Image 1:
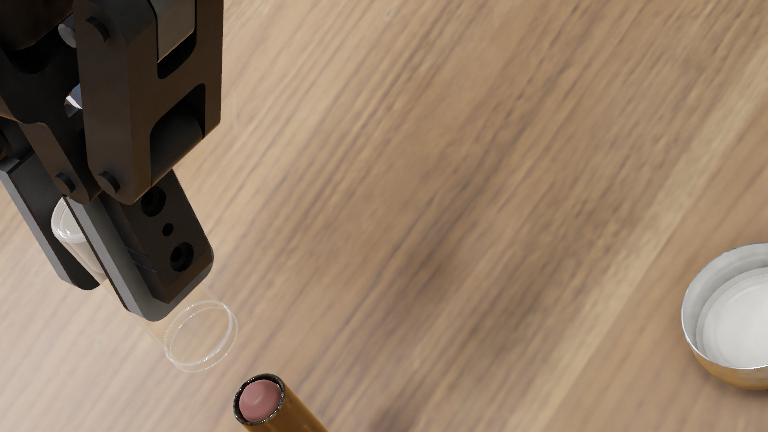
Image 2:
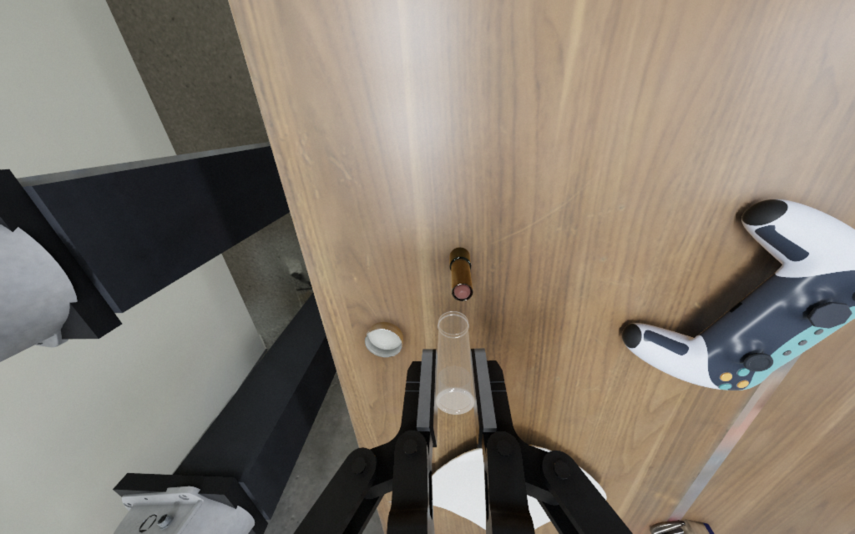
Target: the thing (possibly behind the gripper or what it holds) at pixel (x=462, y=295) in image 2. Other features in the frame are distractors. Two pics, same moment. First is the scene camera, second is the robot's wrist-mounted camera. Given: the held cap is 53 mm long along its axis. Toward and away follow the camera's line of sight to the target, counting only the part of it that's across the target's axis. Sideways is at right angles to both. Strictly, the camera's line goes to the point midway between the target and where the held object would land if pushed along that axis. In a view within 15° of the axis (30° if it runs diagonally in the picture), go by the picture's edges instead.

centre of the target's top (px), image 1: [252, 392]
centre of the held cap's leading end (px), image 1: [204, 339]
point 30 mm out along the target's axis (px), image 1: [193, 330]
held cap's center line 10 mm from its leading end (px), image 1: [183, 316]
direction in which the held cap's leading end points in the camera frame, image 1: [0.41, 0.58, 0.70]
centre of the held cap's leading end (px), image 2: [453, 323]
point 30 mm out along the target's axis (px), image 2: [464, 322]
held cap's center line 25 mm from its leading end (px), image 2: [453, 354]
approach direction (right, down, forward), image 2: [0.07, -0.47, 0.88]
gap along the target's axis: 32.1 mm
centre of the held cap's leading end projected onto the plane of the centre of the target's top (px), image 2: [452, 293]
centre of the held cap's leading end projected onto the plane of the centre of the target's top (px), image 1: [267, 406]
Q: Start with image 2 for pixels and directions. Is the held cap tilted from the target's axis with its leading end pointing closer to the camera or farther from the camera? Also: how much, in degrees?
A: 1° closer
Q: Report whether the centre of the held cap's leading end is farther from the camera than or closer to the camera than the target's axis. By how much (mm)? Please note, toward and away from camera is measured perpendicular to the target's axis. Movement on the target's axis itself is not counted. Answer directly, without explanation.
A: 1.7 mm closer
